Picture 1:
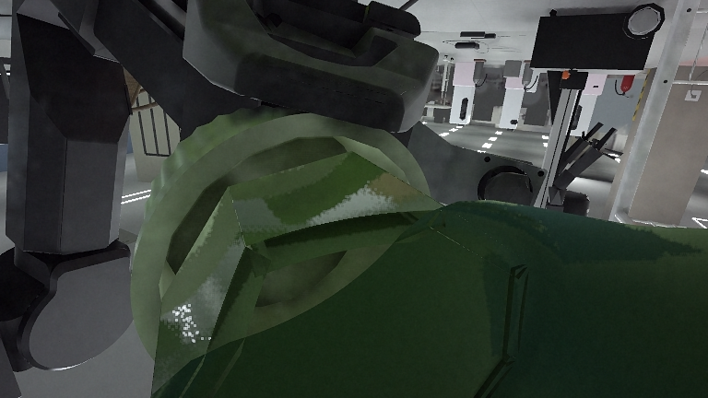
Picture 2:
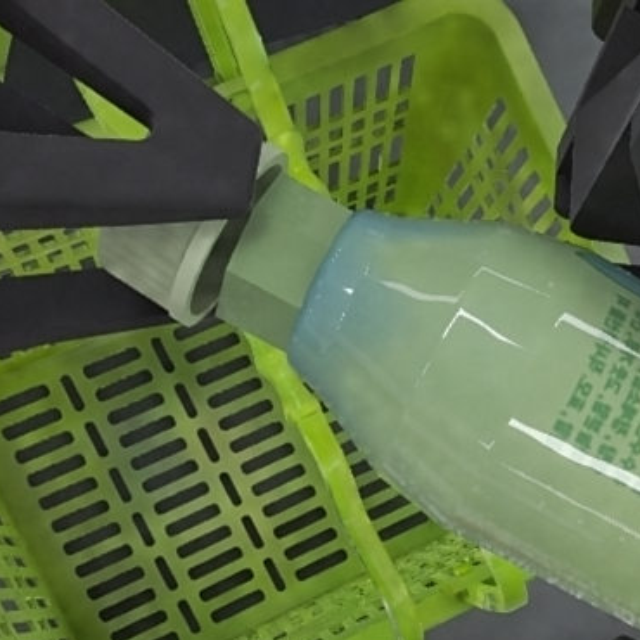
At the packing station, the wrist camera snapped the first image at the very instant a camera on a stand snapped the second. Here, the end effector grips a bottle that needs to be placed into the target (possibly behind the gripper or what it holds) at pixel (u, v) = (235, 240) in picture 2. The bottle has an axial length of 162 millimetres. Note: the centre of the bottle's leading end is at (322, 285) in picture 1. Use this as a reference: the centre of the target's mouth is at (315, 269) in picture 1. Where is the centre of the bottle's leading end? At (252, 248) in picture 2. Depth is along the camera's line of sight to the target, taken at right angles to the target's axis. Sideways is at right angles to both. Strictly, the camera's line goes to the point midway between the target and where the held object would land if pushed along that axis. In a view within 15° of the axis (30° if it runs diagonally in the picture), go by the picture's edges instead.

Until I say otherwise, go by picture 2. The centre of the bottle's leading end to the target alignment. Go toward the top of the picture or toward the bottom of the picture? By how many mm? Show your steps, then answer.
Leading end at (252, 248), target at (235, 240)
Gap along the axis ≈ 2.8 mm
Pushed straight in, it lands at (237, 238)
Its miss has a component of 3.1 px toward the top of the picture
Scale that way ≈ 6.19 px/mm
Offset = 3.1 / 6.19 = 0.5 mm
=> down, 0.5 mm
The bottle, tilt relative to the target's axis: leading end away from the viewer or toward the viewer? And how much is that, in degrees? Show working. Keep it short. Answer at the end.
If it were straight, the bottle would be seen about 81° from end-on
It's seen about 80° from end-on
Its tail end leans 81 - 80 = 1° toward the viewer, so its leading end points away from the viewer
=> away, 1°
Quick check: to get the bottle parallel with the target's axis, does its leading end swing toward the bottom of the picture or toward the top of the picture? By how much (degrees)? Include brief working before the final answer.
Leading end at (252, 248)
50 mm back along its center line: (522, 396)
If it were straight, that would be at (508, 419)
The difference has a component of 26.9 px toward the top of the picture
At about 5.84 px/mm, that's 26.9 / 5.84 = 4.6 mm
Its tail end leans asin(4.6 / 50) = 5° that way, so its leading end points toward the bottom of the picture
=> up, 5°
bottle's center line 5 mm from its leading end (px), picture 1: (341, 319)
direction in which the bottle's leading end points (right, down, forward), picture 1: [-0.42, -0.36, 0.83]
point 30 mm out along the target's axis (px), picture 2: (394, 346)
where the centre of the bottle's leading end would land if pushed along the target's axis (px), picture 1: (311, 271)
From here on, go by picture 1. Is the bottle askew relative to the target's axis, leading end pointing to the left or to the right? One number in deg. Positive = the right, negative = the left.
5
